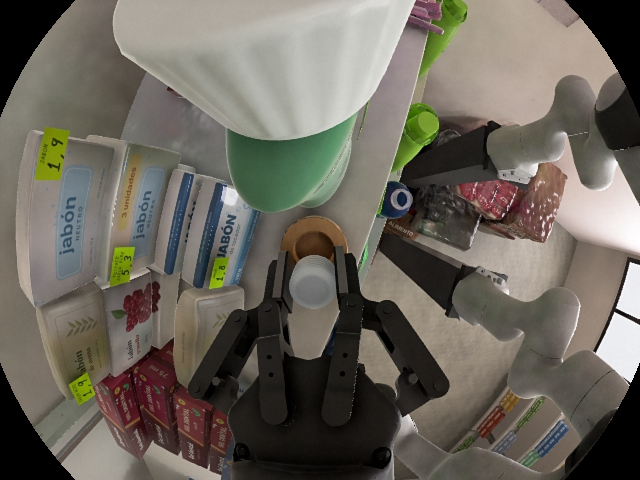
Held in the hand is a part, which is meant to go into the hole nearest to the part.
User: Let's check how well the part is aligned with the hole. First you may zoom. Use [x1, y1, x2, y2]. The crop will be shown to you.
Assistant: [270, 200, 390, 320]
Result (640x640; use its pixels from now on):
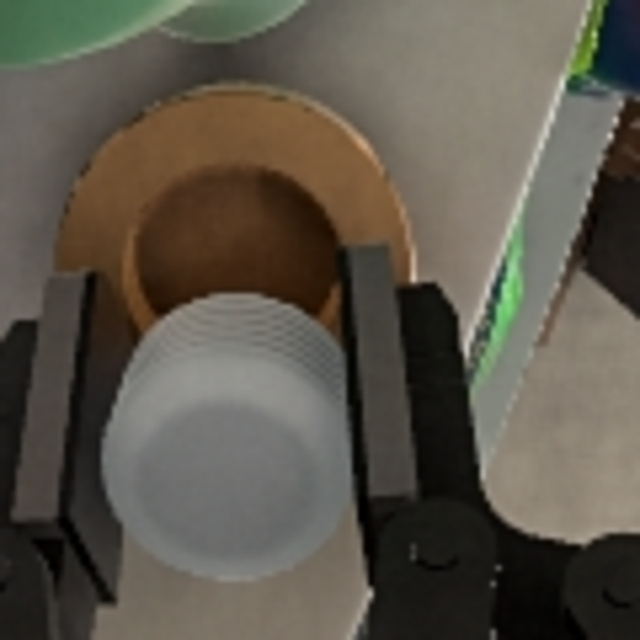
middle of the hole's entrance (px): [233, 272]
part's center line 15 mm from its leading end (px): [229, 453]
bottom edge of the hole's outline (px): [233, 380]
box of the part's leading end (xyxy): [124, 292, 356, 505]
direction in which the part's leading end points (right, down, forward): [0.06, -0.26, 0.96]
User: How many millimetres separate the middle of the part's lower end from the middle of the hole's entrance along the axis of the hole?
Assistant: Can't tell exactly from nearly end-on: probably 5 to 24 mm. A side view would help.
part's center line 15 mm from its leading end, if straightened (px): [234, 441]
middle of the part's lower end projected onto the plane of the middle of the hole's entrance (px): [243, 367]
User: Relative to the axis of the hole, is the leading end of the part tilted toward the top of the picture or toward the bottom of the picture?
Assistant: up
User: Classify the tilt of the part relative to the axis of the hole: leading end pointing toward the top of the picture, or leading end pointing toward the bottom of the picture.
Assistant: up
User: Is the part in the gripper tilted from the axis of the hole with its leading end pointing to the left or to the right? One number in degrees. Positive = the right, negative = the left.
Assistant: 3
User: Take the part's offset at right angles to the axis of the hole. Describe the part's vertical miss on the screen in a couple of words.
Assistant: Too far down
